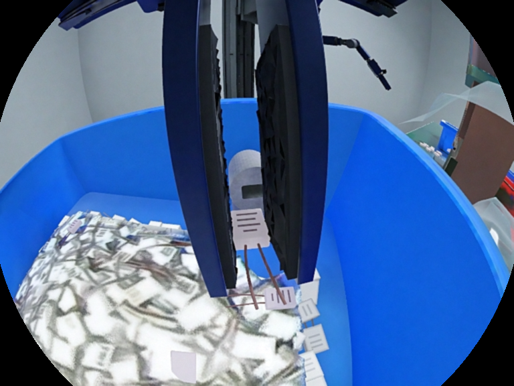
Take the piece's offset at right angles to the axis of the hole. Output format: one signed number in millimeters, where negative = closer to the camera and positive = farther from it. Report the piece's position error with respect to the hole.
-3.8

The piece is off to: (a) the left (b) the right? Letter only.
a

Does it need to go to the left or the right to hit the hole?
right
